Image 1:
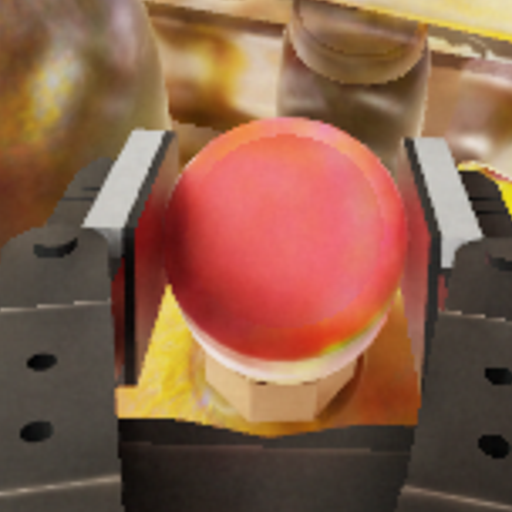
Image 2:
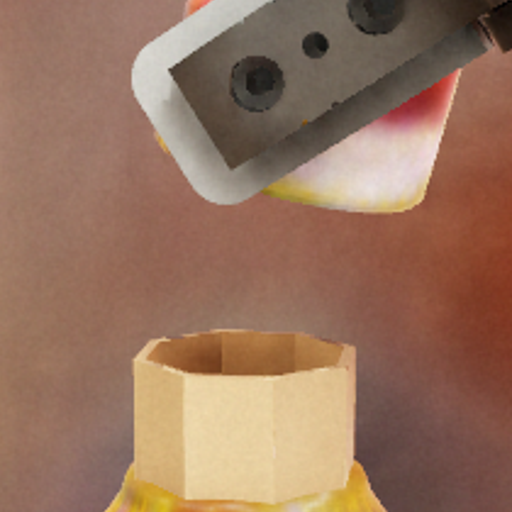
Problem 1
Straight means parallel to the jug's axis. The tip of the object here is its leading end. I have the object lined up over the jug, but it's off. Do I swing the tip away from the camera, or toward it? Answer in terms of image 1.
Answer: Toward the camera.

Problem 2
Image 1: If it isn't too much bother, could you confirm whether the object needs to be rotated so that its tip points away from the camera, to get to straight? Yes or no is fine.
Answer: No

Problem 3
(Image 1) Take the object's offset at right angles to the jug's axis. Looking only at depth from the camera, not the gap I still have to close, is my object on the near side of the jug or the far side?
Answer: It's on the near side.
